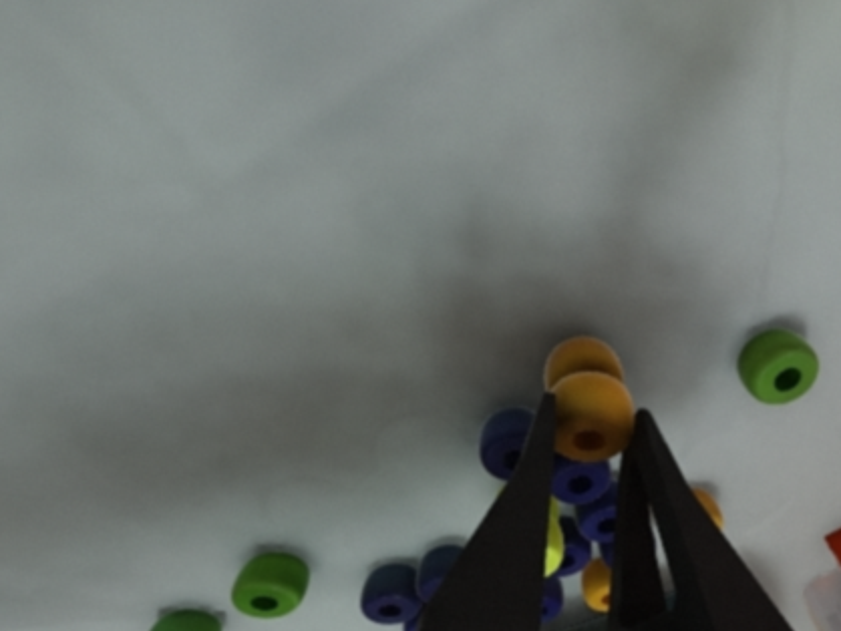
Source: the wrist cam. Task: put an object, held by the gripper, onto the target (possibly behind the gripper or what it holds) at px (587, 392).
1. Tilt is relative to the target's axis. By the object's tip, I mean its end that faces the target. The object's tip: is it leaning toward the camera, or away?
toward
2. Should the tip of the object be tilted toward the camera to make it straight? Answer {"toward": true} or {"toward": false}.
{"toward": false}
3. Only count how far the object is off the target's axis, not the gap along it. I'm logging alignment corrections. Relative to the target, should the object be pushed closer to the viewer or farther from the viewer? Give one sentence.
It should be pushed farther from the viewer.
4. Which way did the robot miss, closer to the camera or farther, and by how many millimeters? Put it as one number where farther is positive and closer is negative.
-4.4 mm
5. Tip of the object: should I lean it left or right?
Left.
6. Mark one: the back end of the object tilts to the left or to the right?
left
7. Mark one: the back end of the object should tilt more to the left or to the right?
right
